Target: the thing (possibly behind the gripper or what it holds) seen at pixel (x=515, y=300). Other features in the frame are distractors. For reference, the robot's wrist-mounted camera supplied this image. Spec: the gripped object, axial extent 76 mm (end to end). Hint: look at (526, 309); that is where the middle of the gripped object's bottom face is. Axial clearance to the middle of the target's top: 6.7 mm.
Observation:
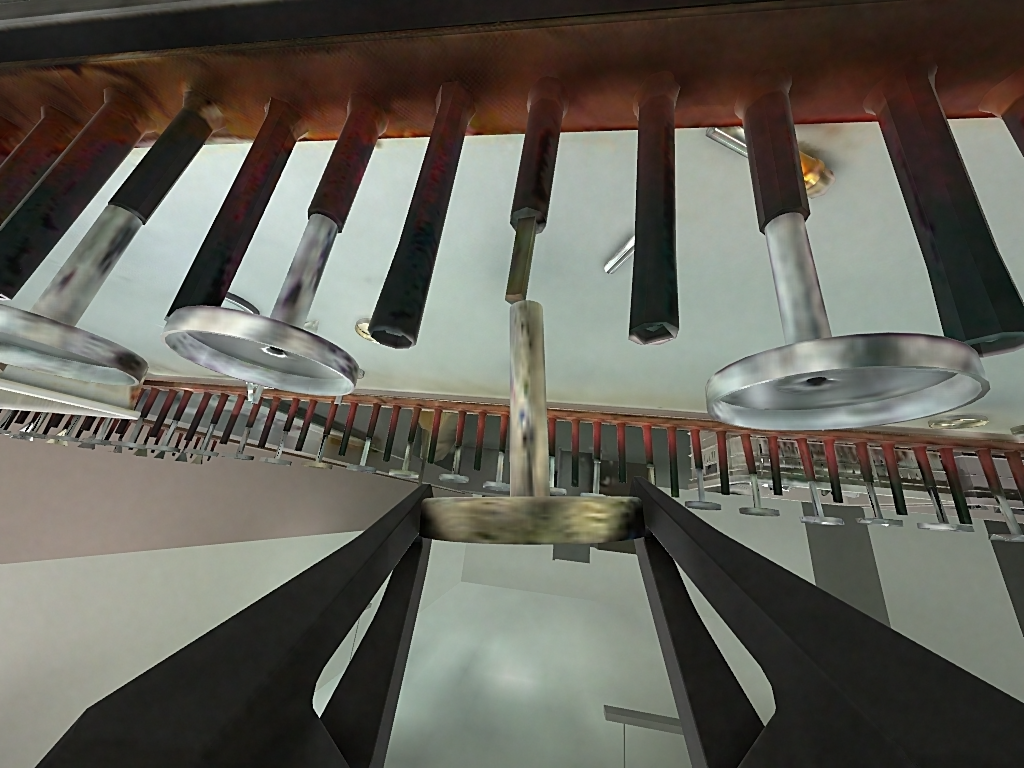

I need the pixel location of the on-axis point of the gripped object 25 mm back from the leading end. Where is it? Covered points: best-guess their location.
(527, 372)

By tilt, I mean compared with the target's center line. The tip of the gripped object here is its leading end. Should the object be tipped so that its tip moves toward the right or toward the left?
Its tip should move toward the right.

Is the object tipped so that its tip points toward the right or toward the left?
Its tip points toward the left.

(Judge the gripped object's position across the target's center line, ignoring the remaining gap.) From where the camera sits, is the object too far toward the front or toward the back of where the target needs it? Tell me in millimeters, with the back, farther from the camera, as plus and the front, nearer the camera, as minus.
-5.3 mm

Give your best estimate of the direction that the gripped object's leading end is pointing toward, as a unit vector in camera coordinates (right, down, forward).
[0.00, -0.95, 0.33]

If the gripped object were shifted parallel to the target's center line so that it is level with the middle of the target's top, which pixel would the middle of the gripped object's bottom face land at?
(527, 294)

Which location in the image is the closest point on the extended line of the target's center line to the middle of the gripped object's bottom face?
(513, 315)

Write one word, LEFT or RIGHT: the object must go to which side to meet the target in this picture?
LEFT

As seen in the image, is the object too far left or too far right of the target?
Too far right

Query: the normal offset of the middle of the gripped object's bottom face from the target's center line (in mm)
7.0
